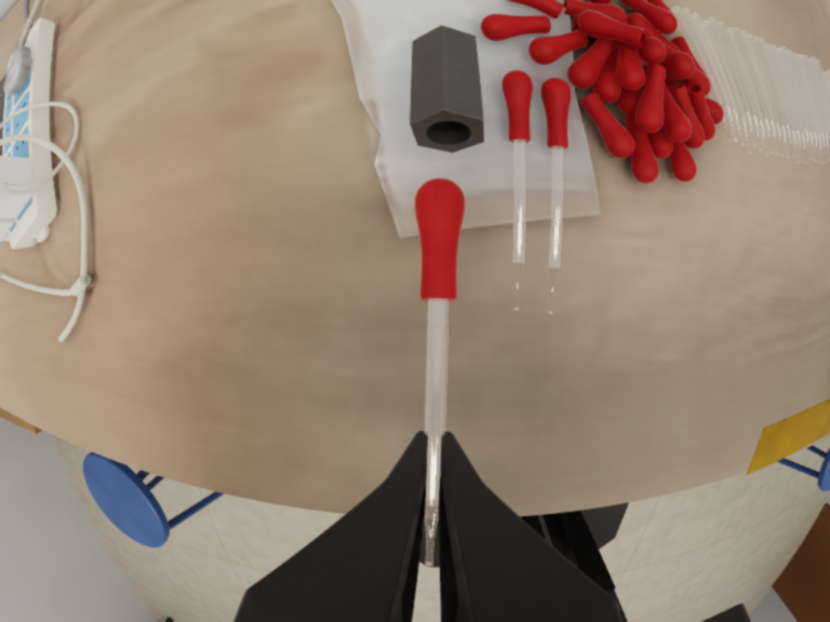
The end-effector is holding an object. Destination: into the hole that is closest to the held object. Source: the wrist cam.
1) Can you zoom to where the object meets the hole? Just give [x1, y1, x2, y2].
[270, 0, 610, 340]
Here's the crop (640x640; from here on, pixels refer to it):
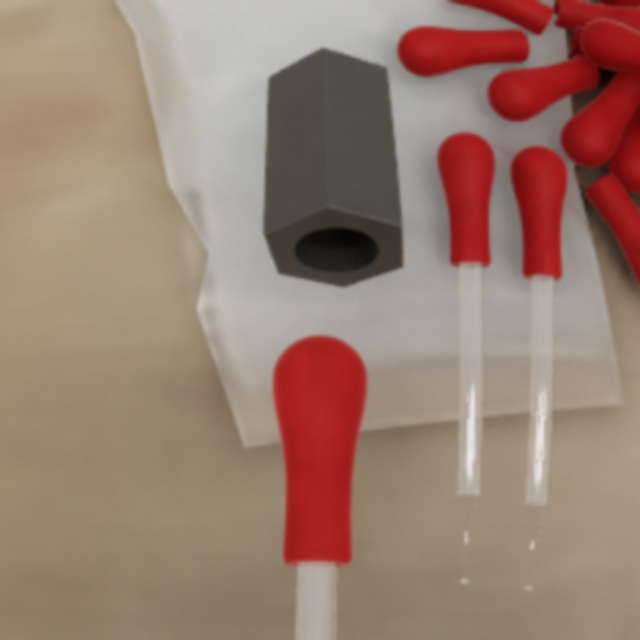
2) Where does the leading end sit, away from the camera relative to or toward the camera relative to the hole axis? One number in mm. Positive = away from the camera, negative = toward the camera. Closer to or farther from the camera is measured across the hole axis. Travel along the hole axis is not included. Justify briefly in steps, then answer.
Leading end at [320, 339], hole at [336, 251]
Gap along the axis ≈ 24.1 mm
Pushed straight in, it lands at [319, 223]
Its miss has a component of 28.0 px toward the camera
Scale that way ≈ 2.94 px/mm
Offset = 28.0 / 2.94 = 9.5 mm
Answer: -9.5
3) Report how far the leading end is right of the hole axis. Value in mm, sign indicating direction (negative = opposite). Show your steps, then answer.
Leading end at [320, 339], hole at [336, 251]
Gap along the axis ≈ 24.1 mm
Pushed straight in, it lands at [319, 223]
Its miss has a component of 16.7 px left
Scale that way ≈ 5.44 px/mm
Offset = 16.7 / 5.44 = 3.1 mm
Answer: -3.1
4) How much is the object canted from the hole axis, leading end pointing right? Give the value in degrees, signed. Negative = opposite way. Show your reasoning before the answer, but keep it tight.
Leading end at [320, 339]
30 mm back along its center line: [318, 516]
If it were straight, that would be at [320, 516]
The difference has a component of 2.1 px left
At about 6.49 px/mm, that's 2.1 / 6.49 = 0.3 mm
Its back end leans asin(0.3 / 30) = 1° that way, so its leading end points right
Answer: +1
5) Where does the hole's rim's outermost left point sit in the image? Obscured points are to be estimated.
[294, 251]
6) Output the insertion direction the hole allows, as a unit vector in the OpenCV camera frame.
[0.02, -1.00, 0.09]
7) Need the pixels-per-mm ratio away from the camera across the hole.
2.8
